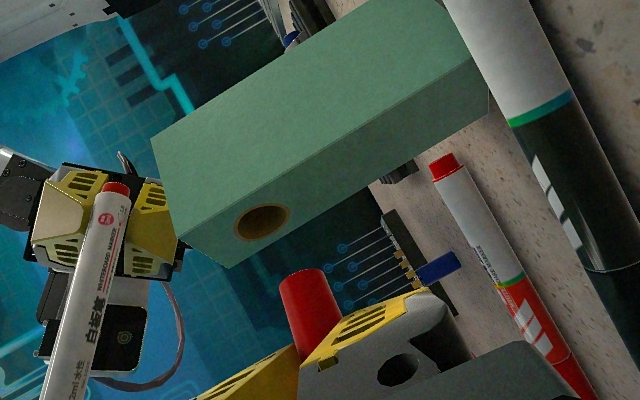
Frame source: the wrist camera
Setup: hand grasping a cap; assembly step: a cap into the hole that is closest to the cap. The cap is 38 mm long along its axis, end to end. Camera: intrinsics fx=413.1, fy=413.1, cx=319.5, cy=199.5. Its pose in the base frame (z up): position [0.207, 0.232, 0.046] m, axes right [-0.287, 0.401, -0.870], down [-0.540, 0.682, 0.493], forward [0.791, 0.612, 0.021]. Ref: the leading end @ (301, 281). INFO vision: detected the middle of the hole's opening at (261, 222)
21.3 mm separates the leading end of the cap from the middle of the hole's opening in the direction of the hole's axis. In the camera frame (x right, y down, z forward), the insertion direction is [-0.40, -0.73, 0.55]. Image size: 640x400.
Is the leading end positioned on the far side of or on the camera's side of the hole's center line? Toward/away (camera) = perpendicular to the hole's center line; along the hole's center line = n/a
far side

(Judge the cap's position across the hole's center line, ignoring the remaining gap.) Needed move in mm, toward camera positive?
9.2 mm

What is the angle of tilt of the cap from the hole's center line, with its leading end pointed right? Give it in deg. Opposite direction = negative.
4

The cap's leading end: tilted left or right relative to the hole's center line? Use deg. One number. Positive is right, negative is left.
4

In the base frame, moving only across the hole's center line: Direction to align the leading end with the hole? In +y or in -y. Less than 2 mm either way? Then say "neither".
-y

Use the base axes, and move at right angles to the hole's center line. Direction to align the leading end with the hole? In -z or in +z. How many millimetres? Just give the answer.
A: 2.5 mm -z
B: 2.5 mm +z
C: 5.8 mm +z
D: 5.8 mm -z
B

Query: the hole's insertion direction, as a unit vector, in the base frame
[0.95, -0.32, 0.00]

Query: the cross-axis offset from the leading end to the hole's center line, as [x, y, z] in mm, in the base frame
[-3.1, -9.3, 2.5]

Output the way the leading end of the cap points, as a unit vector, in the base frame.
[0.95, -0.30, -0.07]
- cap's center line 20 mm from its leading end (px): (322, 339)
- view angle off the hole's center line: 56°
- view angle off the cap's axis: 65°
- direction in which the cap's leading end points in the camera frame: [-0.33, -0.75, 0.57]
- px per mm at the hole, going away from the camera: 1.7
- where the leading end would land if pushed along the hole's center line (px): (279, 230)
